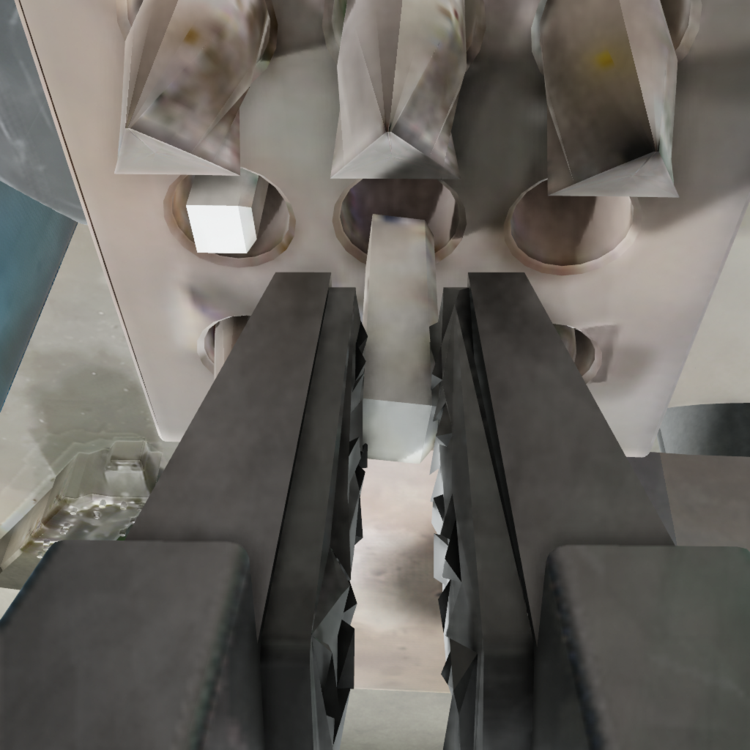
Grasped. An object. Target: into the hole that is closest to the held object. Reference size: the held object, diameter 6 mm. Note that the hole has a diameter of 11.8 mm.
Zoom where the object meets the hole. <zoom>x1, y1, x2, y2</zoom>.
<zoom>250, 30, 710, 490</zoom>
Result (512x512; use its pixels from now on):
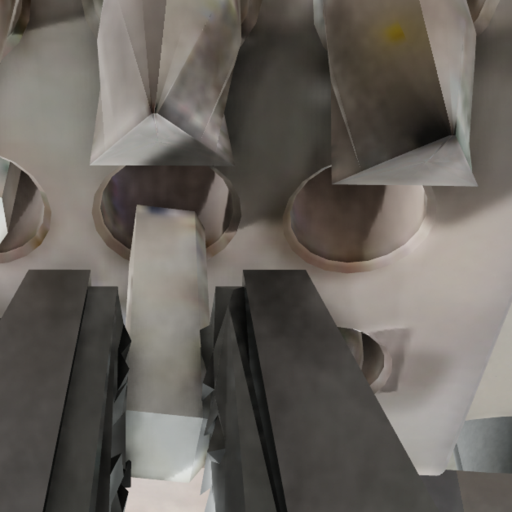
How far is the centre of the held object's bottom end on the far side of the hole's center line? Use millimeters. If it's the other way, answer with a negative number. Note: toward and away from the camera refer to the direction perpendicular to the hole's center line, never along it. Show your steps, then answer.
Leading end at (166, 238), hole at (166, 214)
Gap along the axis ≈ 2.6 mm
Pushed straight in, it lands at (168, 219)
Its miss has a component of 4.5 px away from the camera
Scale that way ≈ 8.73 px/mm
Offset = 4.5 / 8.73 = 0.5 mm
Final answer: 0.5
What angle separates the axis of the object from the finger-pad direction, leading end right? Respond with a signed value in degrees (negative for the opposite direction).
0
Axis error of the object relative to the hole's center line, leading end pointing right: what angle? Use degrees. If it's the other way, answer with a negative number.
-1
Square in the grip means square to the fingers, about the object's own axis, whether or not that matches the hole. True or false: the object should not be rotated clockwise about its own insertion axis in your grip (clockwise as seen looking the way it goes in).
True
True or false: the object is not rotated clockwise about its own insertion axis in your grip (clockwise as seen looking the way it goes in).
False
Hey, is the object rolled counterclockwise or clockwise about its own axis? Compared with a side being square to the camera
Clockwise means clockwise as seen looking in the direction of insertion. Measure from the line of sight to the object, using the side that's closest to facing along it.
clockwise
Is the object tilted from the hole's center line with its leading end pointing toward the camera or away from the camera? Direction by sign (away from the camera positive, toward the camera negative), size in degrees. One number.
10
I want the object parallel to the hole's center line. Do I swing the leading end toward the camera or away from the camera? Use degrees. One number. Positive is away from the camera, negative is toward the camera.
-10
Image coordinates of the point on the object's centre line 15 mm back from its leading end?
(166, 342)
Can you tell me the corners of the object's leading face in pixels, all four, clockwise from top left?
(136, 204), (206, 212), (195, 271), (129, 263)
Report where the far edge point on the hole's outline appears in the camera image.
(163, 264)
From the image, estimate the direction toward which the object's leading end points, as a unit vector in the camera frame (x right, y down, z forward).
[0.02, -0.64, 0.77]
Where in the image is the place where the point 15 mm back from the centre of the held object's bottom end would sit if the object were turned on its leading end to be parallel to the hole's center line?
(160, 367)
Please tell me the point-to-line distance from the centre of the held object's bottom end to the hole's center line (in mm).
0.5 mm
